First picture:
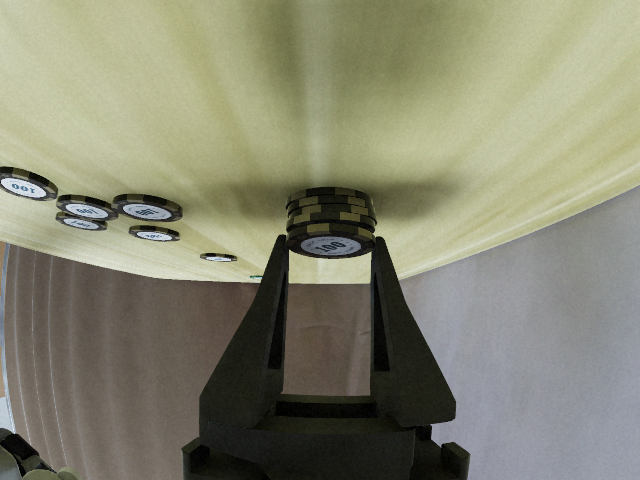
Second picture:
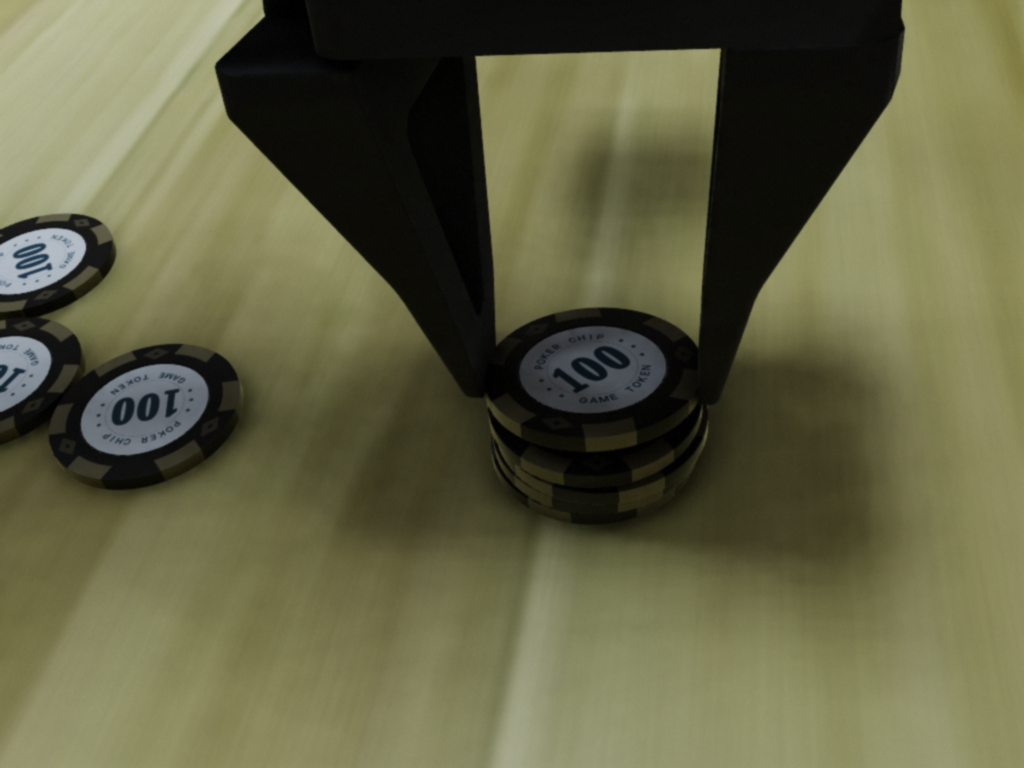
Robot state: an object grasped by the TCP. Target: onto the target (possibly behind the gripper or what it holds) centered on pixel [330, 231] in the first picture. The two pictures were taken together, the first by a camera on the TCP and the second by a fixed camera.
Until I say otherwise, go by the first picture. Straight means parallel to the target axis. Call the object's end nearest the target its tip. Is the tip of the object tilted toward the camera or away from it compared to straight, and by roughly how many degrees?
Away from the camera, 7°
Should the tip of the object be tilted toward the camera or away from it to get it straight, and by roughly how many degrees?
Toward the camera, 7°
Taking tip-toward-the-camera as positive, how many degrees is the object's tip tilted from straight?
-7 degrees
